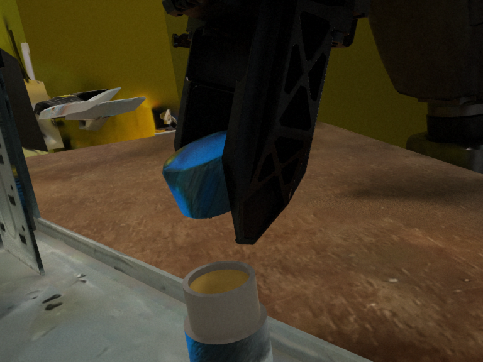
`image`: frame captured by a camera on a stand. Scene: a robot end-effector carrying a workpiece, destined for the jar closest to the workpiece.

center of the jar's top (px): x=218, y=277
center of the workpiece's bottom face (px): x=222, y=193
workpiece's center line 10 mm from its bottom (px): x=212, y=170
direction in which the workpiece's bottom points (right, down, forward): [0.36, 0.85, 0.39]
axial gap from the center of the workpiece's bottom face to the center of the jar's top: 28.9 mm
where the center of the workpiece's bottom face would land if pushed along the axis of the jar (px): x=233, y=264
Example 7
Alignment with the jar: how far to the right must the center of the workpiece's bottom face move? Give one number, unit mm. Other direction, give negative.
-6.2
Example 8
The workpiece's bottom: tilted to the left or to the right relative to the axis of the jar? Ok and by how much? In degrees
15° right
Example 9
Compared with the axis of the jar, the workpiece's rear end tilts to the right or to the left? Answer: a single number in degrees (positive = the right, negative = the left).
-15
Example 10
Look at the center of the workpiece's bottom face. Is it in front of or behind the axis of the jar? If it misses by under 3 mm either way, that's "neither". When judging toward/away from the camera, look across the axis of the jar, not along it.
behind
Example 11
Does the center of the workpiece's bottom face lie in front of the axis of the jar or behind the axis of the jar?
behind
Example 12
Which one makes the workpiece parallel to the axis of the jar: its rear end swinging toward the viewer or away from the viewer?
away
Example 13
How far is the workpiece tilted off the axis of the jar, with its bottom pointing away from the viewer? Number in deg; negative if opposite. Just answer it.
8
